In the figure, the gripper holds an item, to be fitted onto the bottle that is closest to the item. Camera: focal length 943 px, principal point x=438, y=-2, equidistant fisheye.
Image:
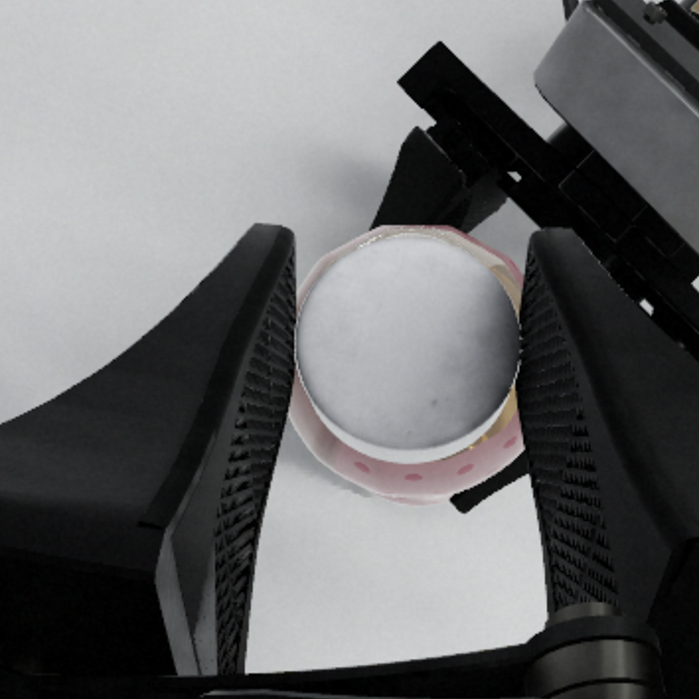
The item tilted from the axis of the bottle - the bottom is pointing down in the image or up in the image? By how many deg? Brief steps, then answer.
Bottom at x=408, y=361
10 mm back along its center line: x=407, y=343
If it were straight, that would be at x=407, y=349
The difference has a component of 6.3 px up in the image
At about 7.22 px/mm, that's 6.3 / 7.22 = 0.9 mm
Its rear end leans asin(0.9 / 10) = 5° that way, so its bottom points down in the image
Answer: Down, 5°

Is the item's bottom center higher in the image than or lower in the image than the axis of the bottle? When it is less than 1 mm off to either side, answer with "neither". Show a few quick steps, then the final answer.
Bottom at x=408, y=361, bottle at x=410, y=297
Gap along the axis ≈ 21.1 mm
Pushed straight on, it lands at x=410, y=382
Its miss has a component of 85.7 px down in the image
Scale that way ≈ 5.78 px/mm
Offset = 85.7 / 5.78 = 14.8 mm
Answer: Lower

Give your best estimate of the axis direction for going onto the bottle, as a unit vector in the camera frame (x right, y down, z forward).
[-0.01, 0.53, 0.85]

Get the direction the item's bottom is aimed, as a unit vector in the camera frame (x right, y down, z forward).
[-0.02, 0.60, 0.80]

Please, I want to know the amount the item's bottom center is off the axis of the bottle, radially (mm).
14.8 mm
